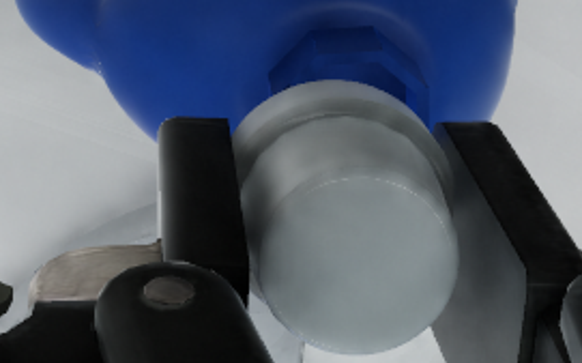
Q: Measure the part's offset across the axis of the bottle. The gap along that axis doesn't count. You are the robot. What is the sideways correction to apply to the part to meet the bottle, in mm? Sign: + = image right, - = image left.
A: +4.8 mm

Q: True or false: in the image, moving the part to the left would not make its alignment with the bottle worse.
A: False

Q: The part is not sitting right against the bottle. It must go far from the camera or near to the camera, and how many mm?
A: Far from the camera, by 2.2 mm.

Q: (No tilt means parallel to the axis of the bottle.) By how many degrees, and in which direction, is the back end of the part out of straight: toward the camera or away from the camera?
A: 9.4°, toward the camera
